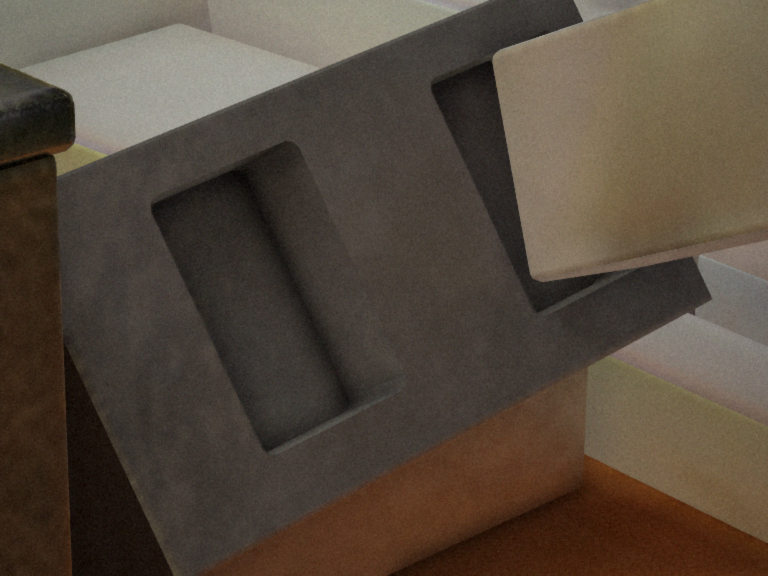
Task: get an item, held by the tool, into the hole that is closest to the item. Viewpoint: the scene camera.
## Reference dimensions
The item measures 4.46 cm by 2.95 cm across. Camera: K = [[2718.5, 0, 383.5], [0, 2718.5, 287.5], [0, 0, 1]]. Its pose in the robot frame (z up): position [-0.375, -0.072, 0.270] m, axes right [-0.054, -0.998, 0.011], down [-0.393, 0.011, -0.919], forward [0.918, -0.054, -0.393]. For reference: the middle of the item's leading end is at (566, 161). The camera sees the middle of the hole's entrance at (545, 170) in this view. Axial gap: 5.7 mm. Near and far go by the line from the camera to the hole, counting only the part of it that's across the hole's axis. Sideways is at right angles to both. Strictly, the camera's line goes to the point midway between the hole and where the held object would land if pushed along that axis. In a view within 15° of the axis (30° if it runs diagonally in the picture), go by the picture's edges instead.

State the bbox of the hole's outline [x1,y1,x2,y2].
[426, 27, 659, 320]
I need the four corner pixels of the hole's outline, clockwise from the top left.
(426, 80), (552, 27), (659, 257), (537, 320)
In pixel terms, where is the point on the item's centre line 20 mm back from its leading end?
(633, 142)
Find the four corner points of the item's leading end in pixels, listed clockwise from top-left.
(487, 53), (603, 43), (643, 266), (528, 283)
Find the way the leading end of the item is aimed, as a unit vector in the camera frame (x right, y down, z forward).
[-0.57, 0.13, 0.81]
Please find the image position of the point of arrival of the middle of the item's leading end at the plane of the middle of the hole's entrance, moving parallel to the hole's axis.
(548, 169)
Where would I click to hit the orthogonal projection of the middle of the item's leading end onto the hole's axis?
(563, 162)
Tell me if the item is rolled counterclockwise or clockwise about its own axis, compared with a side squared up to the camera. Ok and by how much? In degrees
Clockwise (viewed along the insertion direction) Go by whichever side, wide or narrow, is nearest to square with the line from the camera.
7° clockwise
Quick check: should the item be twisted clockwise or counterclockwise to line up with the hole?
counterclockwise
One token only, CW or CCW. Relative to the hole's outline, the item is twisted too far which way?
CW
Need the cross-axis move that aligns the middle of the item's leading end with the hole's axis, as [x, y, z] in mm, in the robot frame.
[-0.5, 0.6, -0.1]
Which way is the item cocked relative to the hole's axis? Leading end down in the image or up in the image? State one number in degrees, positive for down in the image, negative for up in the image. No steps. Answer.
-6
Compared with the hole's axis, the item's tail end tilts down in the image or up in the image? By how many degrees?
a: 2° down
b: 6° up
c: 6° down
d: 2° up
c
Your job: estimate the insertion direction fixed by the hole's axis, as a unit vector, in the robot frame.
[0.67, 0.51, -0.54]
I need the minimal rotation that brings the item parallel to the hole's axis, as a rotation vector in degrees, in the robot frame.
[-4, 5, 1]
